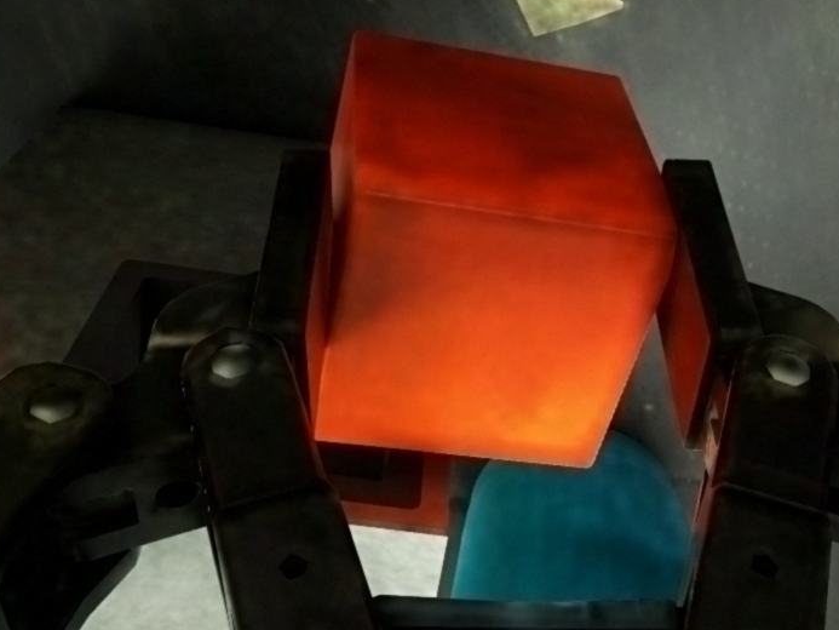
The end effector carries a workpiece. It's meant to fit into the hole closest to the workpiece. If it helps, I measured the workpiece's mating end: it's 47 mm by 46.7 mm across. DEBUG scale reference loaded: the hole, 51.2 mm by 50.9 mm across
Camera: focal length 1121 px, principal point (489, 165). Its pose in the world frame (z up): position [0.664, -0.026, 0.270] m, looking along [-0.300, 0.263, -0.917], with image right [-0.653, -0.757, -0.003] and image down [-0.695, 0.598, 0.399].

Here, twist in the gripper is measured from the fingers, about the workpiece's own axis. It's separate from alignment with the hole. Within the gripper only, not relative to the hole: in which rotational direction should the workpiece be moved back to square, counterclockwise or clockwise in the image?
Clockwise
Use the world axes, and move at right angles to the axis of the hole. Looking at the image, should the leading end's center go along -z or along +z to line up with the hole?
-z
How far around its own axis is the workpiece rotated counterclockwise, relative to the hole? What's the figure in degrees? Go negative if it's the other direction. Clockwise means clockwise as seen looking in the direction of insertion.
7
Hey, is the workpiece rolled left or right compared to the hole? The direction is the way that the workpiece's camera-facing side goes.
Right
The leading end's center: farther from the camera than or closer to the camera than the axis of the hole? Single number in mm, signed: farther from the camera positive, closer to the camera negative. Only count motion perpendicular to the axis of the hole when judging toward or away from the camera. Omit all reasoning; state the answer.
-3.1
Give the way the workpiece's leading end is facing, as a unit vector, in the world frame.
[-0.57, 0.81, -0.13]
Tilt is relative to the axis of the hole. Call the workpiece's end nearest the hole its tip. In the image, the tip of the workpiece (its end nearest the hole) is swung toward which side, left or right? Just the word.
left
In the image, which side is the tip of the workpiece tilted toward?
Left
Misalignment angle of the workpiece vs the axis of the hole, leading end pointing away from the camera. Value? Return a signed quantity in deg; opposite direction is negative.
8
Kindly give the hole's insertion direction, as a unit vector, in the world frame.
[-0.64, 0.77, 0.00]
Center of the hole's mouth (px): (252, 367)
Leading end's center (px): (440, 355)
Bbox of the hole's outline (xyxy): [54, 276, 406, 481]
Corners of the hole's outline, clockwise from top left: (145, 276), (406, 312), (386, 481), (54, 439)
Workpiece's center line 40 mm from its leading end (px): (498, 163)
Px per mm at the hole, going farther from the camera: 3.4
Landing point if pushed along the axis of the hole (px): (432, 398)
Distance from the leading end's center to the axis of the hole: 32.1 mm
